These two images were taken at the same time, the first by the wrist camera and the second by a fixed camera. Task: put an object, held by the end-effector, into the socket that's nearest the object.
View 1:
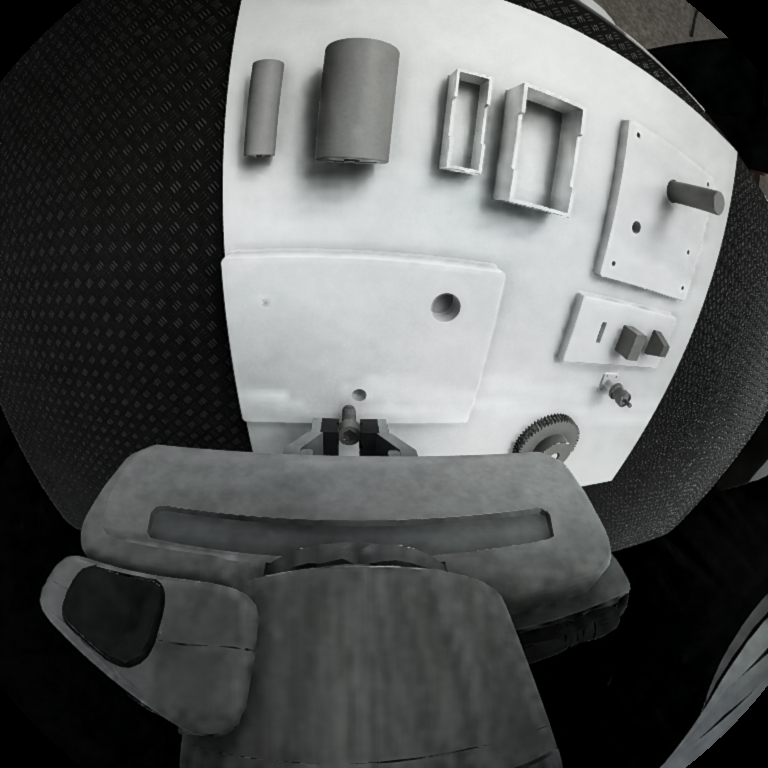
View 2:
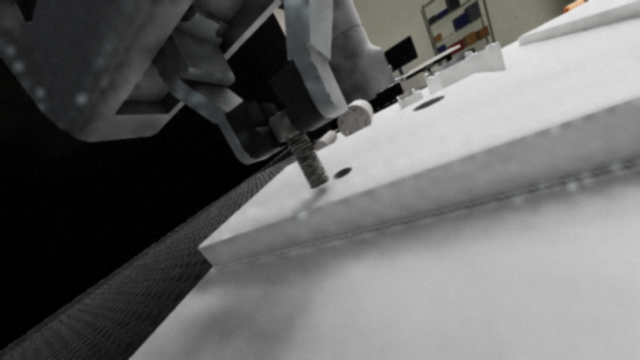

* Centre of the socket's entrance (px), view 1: [359, 395]
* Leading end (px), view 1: [348, 410]
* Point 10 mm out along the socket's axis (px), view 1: [359, 405]
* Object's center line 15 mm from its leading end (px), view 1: [349, 423]
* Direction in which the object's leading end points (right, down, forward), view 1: [-0.10, -0.42, 0.90]
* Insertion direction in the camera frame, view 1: [-0.11, -0.55, 0.83]
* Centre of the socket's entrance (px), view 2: [341, 173]
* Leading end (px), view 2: [320, 184]
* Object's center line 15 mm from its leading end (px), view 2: [301, 148]
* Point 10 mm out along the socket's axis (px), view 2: [330, 151]
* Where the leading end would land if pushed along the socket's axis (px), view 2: [323, 189]
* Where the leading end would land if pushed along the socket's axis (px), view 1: [348, 408]
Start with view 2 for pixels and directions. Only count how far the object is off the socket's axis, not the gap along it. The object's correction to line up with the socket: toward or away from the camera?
Away
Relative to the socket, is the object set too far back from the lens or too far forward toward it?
Too far forward toward the lens, 6.6 mm.
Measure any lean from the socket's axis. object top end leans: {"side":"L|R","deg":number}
{"side":"R","deg":2.5}
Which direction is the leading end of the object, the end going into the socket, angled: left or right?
left
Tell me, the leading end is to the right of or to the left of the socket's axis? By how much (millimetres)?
Left, 9.3 mm
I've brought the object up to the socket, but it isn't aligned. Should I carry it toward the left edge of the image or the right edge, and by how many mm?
The right edge, 9.3 mm
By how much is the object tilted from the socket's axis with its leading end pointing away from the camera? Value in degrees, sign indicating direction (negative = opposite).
-8.7
